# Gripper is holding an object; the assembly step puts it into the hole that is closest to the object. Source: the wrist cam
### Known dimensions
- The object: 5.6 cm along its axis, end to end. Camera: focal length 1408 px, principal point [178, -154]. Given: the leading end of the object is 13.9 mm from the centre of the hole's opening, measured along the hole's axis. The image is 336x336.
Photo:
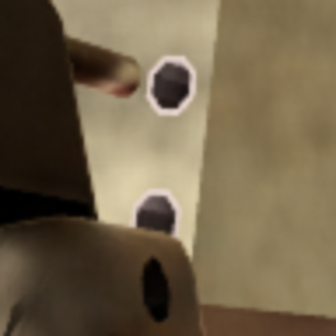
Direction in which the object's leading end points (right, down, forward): [0.61, 0.32, 0.72]

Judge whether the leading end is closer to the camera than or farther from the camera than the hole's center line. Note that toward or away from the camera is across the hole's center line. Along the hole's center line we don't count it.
Closer
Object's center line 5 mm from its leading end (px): [94, 67]
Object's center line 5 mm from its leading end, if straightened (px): [95, 68]
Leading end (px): [126, 77]
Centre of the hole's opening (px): [171, 85]
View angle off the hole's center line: 38°
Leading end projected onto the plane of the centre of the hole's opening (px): [202, 99]
